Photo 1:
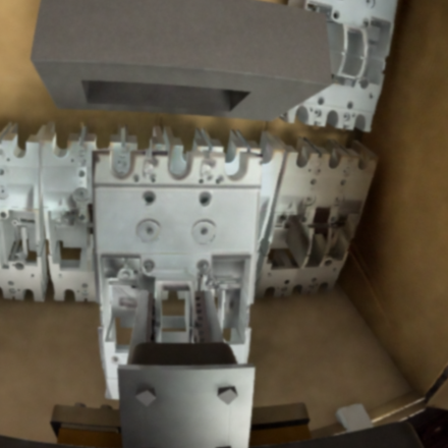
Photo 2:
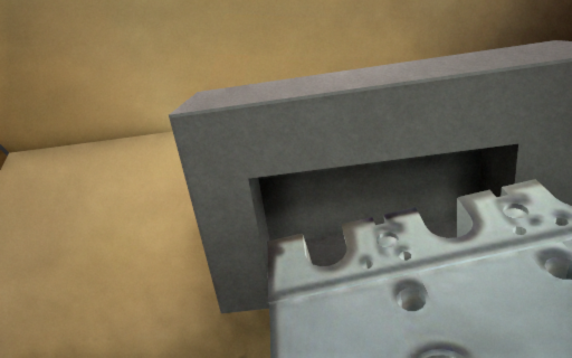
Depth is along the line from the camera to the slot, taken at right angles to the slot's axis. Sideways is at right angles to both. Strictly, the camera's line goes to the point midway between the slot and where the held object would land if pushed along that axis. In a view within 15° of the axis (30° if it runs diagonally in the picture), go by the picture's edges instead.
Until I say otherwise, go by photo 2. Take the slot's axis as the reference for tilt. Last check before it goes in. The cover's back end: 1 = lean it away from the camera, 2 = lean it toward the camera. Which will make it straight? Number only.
2

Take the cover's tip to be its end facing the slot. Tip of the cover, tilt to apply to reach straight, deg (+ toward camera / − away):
-12°

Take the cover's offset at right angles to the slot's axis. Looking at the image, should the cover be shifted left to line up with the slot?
Yes

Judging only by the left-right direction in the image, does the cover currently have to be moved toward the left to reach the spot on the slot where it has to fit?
Yes

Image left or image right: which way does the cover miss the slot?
Image right

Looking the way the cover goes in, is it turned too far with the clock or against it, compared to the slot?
Against it

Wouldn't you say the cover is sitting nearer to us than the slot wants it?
Yes
